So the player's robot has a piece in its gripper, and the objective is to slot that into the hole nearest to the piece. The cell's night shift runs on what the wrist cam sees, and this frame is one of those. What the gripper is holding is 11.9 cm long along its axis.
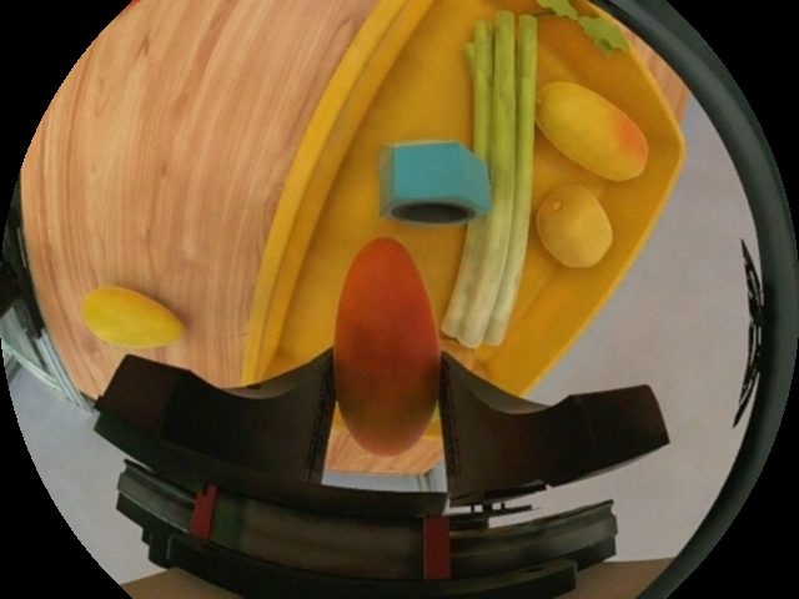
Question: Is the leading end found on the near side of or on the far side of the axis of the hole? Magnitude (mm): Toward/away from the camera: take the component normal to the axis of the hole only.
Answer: Can't tell exactly from this view: somewhere between 7.0 mm to the near side and 3.0 mm to the far side. A closer look or another angle would help.

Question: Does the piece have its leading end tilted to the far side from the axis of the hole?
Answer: no

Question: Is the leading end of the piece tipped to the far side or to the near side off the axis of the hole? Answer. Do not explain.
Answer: near side

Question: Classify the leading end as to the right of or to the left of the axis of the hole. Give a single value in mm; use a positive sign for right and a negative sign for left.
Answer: -25.3

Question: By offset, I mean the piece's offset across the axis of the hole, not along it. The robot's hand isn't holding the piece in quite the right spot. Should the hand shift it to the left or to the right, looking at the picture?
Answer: It should shift it to the right.
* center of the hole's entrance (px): (434,213)
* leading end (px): (383,236)
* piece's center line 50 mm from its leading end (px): (384,337)
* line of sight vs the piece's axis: 81.5 degrees
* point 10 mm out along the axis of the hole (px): (434,232)
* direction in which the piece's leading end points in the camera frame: [-0.01, -1.00, -0.08]
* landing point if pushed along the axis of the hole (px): (384,211)
